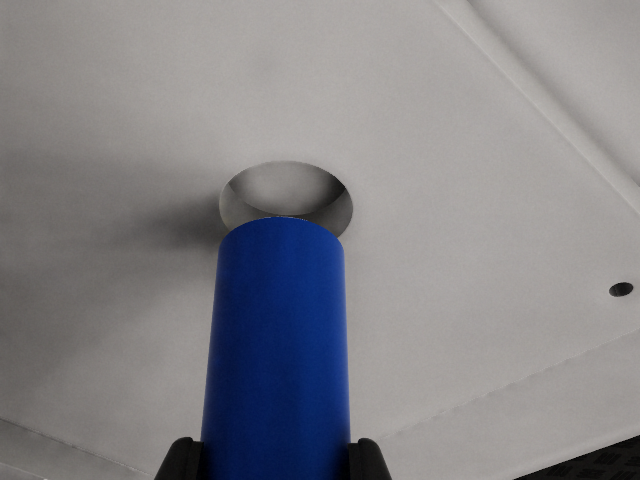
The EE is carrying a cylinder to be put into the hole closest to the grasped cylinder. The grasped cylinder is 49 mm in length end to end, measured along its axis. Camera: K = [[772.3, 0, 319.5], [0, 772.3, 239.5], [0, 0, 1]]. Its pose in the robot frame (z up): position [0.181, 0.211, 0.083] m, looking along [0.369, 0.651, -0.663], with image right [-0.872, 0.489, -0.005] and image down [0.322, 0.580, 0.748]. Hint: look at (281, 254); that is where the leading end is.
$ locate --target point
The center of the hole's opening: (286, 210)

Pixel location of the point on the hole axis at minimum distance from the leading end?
(284, 244)

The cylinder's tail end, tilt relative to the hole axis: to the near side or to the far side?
Far side

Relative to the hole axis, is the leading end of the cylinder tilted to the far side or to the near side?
Near side

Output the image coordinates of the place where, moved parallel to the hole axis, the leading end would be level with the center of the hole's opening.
(283, 220)

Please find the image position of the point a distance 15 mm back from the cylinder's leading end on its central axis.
(278, 359)

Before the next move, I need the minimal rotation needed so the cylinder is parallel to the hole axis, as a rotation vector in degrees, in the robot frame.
[3, -1, 0]

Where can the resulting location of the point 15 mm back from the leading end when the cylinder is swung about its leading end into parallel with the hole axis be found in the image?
(276, 355)

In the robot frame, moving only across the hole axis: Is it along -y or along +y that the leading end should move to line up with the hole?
-y

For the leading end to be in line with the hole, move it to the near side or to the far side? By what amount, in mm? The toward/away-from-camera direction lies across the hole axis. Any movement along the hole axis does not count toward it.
2 mm to the near side

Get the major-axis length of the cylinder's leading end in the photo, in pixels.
126

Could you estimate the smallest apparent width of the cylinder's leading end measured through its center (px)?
77

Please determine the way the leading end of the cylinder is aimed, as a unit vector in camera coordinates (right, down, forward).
[-0.01, -0.78, 0.62]

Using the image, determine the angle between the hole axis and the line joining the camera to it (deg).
46

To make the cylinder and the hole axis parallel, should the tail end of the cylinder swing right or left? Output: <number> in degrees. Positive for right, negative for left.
-1

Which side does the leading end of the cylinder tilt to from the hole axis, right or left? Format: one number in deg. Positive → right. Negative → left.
-1

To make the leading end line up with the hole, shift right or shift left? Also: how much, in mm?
0 mm

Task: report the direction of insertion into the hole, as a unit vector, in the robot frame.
[0.00, 0.00, -1.00]

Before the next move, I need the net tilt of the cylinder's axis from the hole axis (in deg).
3
